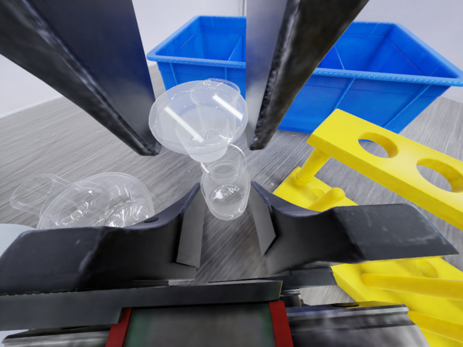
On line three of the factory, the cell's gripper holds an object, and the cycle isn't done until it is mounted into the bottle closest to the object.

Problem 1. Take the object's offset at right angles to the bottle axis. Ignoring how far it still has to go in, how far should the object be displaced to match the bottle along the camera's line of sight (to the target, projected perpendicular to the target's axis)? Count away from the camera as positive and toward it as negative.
+8.9 mm
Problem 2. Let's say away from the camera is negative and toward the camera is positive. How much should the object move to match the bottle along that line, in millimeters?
-8.9 mm
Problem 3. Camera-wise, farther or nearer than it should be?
Nearer
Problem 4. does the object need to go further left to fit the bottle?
no
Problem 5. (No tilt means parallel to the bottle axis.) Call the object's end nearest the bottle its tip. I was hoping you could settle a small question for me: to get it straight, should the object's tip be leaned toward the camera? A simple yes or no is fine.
Yes
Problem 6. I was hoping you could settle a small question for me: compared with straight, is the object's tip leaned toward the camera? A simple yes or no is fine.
No
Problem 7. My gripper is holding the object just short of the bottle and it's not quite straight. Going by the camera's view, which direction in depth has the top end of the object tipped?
Toward the camera
